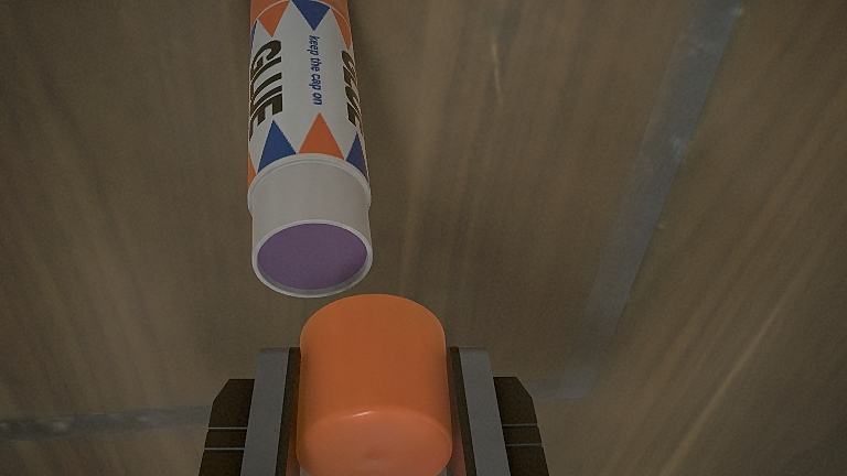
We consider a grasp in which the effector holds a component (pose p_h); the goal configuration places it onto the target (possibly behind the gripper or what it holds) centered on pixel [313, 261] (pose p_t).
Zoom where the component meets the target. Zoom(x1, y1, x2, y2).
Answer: zoom(210, 86, 600, 476)
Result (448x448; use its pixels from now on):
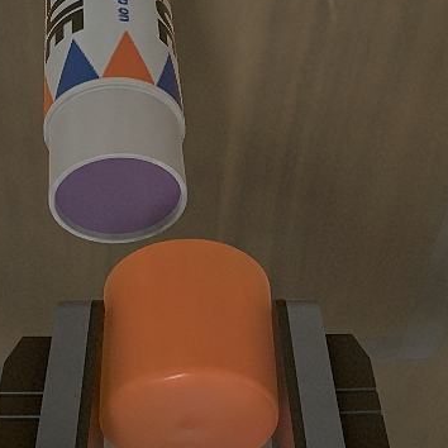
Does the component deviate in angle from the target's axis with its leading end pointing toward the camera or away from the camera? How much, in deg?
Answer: 5° away
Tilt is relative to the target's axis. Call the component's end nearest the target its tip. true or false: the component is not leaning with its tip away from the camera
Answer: false
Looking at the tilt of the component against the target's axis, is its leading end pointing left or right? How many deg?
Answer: 4° right
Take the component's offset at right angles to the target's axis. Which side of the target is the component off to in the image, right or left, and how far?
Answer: Right, 10 mm
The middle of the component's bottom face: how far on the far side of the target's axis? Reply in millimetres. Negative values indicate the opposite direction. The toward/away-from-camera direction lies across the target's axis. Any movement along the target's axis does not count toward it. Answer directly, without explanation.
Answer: -2
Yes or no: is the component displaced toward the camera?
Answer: Yes
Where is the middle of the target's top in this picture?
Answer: (118, 201)
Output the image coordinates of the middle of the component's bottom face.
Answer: (187, 294)
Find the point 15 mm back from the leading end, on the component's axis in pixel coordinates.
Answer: (188, 370)
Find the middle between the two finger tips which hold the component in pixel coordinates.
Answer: (188, 370)
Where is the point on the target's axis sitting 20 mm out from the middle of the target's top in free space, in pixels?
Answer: (123, 292)
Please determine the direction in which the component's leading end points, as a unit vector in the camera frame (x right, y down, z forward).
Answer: [-0.06, -0.69, 0.72]
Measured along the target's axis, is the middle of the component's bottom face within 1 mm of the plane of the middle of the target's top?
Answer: No
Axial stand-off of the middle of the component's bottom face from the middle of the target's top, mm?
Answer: 23 mm
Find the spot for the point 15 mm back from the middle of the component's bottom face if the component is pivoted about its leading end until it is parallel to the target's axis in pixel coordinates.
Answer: (195, 374)
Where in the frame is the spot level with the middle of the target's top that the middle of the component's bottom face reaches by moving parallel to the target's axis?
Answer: (176, 188)
